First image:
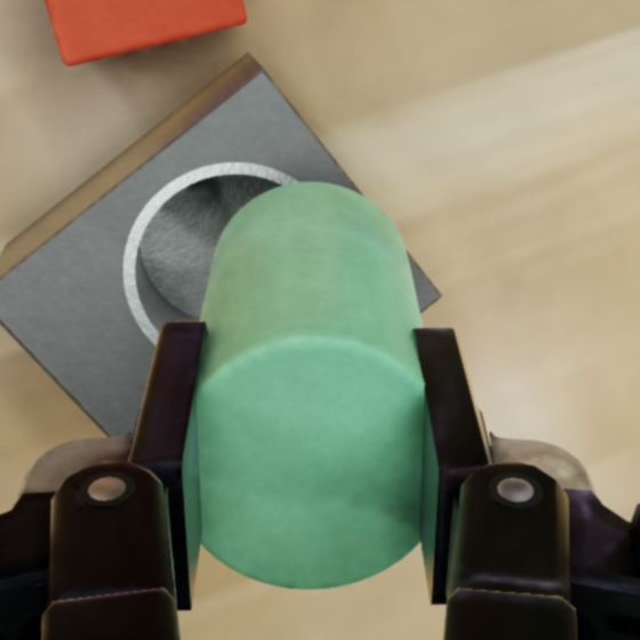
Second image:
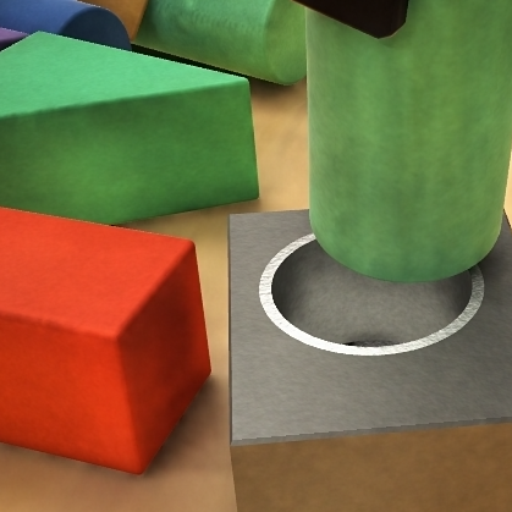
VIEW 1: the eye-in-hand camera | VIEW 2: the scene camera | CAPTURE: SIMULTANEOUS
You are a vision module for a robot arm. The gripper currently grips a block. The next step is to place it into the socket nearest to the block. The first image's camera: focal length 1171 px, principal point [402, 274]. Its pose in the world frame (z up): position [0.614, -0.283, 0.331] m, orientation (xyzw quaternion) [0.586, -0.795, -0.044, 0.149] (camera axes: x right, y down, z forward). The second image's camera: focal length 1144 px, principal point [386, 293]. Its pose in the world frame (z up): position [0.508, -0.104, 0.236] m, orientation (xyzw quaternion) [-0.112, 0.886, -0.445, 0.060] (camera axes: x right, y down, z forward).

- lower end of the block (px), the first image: [311, 274]
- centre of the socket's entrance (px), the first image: [236, 271]
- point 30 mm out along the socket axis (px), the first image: [245, 314]
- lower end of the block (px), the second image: [405, 218]
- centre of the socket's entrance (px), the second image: [371, 283]
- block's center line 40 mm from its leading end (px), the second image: [415, 46]
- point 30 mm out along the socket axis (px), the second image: [369, 147]
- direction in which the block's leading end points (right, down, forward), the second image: [-0.03, 0.70, 0.71]
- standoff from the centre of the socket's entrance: 0.70 cm
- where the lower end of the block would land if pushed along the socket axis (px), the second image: [405, 247]
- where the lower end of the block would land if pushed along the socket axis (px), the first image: [307, 266]
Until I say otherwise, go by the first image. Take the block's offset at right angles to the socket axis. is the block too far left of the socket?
no
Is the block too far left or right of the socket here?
right
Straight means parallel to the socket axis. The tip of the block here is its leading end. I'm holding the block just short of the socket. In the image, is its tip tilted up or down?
Up
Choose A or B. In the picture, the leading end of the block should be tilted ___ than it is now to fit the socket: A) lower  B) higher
A
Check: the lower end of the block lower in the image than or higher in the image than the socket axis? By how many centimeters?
higher, 0.05 cm
